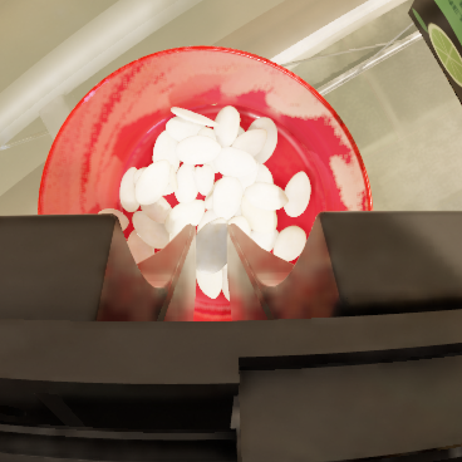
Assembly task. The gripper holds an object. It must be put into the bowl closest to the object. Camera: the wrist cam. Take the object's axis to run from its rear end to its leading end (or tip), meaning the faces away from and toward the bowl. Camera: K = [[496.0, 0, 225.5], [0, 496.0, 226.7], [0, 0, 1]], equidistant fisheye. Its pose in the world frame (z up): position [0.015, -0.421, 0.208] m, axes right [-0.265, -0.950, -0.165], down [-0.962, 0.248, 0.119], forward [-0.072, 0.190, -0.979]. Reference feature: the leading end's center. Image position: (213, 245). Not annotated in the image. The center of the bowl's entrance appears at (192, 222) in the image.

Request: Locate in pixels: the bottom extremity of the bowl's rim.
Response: (195, 383)
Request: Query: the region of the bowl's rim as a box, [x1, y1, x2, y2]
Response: [41, 50, 368, 383]
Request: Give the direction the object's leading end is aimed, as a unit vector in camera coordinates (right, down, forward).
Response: [0.10, -0.16, 0.98]
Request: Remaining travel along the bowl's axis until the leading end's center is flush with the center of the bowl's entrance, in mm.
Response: Can't tell exactly when looking along the axis: roughly 1 to 18 mm. A look from the side would settle it.
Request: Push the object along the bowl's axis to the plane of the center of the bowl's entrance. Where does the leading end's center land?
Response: (215, 243)
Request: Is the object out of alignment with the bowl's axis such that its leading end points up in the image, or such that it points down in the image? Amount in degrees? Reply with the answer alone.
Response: up, 2.4 degrees
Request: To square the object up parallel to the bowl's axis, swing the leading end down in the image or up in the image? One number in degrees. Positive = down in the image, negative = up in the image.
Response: 2.4
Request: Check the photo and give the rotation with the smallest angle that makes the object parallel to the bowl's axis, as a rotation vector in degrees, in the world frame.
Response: [-3, 3, 0]
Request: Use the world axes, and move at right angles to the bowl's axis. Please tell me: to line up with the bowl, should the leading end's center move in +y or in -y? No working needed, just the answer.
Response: +y
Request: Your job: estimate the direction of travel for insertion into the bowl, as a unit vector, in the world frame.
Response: [0.00, 0.00, -1.00]
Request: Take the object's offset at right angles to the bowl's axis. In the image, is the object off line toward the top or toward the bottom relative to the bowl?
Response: Toward the bottom
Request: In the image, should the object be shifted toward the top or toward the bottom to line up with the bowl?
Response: Toward the top
